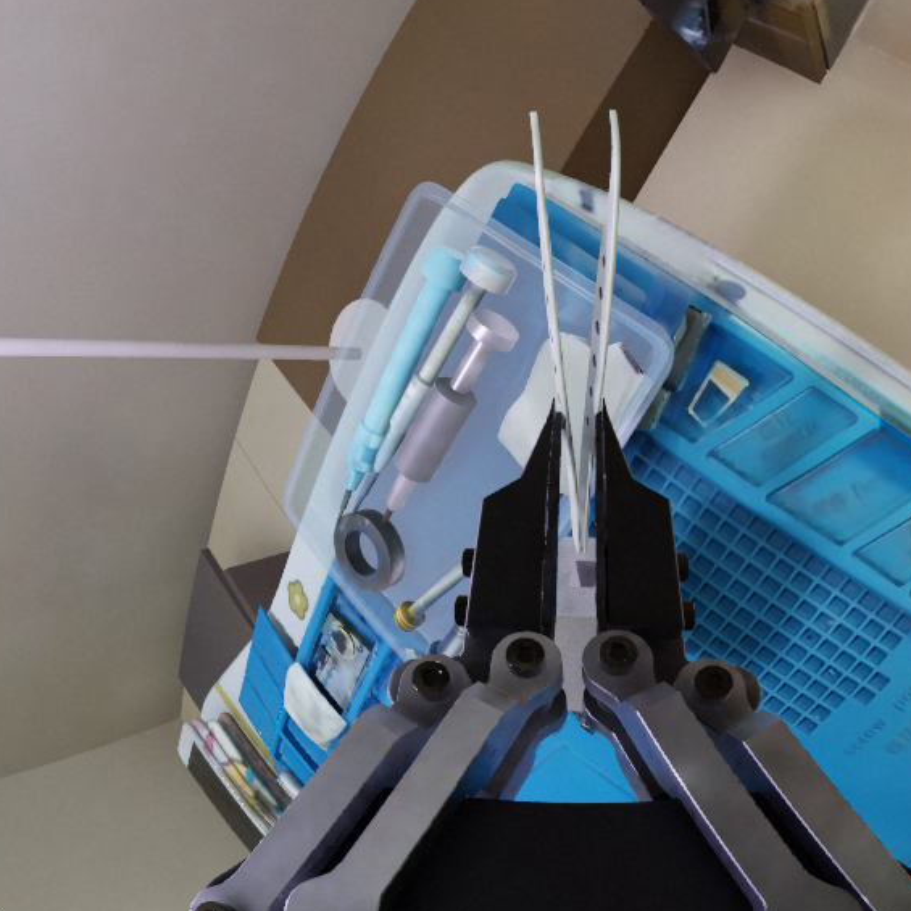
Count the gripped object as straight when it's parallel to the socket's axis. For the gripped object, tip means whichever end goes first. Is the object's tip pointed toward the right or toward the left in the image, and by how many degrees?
Toward the left, 5.6°

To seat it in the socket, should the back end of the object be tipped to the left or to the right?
left

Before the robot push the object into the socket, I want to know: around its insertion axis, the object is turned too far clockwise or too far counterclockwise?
Too far counterclockwise

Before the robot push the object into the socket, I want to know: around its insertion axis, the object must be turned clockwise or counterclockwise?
Clockwise

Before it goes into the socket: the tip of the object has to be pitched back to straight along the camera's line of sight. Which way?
Toward the lens

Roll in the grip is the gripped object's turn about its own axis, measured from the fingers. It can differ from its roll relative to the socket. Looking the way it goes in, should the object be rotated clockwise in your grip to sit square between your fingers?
Yes
